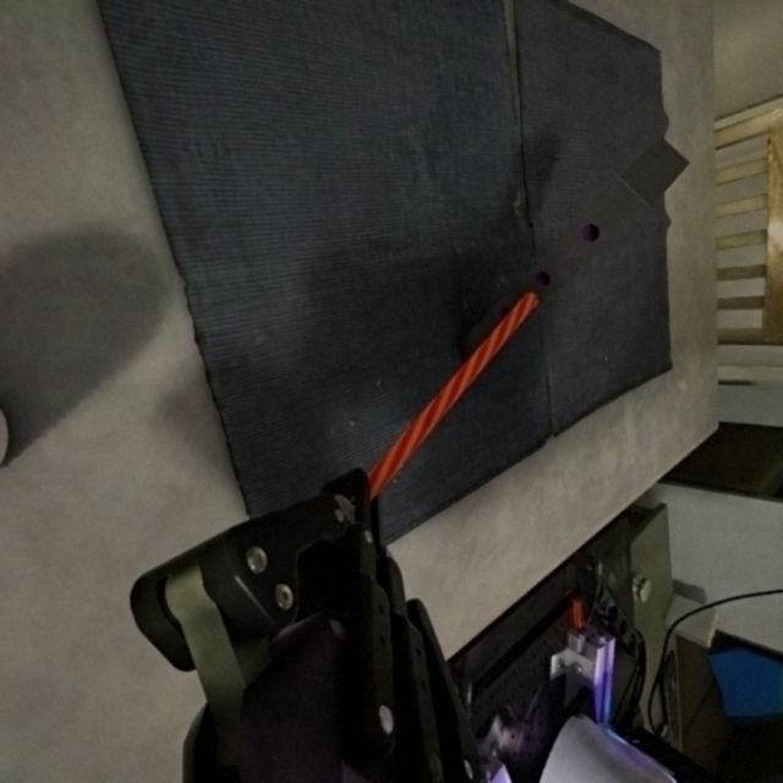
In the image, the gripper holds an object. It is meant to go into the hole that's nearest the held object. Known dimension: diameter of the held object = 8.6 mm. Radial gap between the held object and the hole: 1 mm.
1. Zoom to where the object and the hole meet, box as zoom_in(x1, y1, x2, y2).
zoom_in(470, 220, 600, 350)
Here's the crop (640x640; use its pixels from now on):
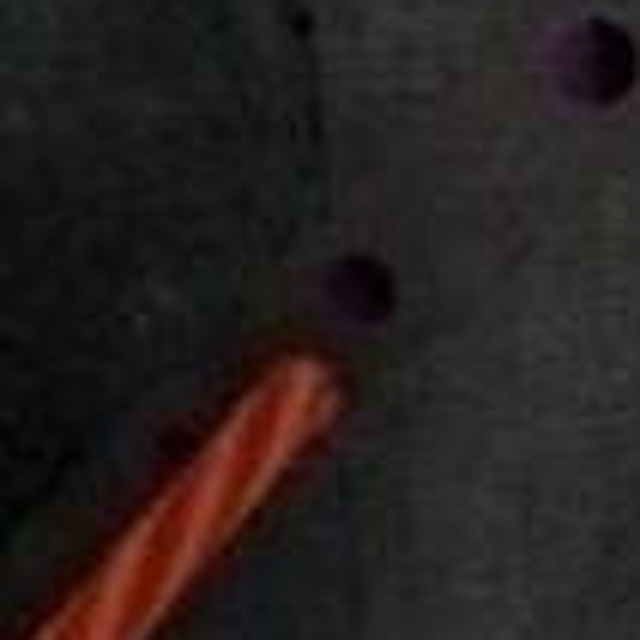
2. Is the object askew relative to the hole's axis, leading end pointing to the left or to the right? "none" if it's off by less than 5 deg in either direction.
none
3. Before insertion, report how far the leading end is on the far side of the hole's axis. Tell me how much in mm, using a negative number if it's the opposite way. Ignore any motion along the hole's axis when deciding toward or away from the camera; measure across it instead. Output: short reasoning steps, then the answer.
Leading end at (305, 387), hole at (359, 287)
Gap along the axis ≈ 23.6 mm
Pushed straight in, it lands at (396, 289)
Its miss has a component of 23.4 px nearer to the camera
Scale that way ≈ 6.44 px/mm
Offset = 23.4 / 6.44 = 3.6 mm
Answer: -3.6
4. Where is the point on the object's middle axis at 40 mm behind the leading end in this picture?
(147, 571)
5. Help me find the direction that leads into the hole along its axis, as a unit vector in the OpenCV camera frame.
[0.64, -0.63, 0.44]
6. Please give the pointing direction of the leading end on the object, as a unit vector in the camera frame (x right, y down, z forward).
[0.61, -0.63, 0.48]
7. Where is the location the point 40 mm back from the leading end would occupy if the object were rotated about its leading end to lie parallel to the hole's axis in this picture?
(132, 572)
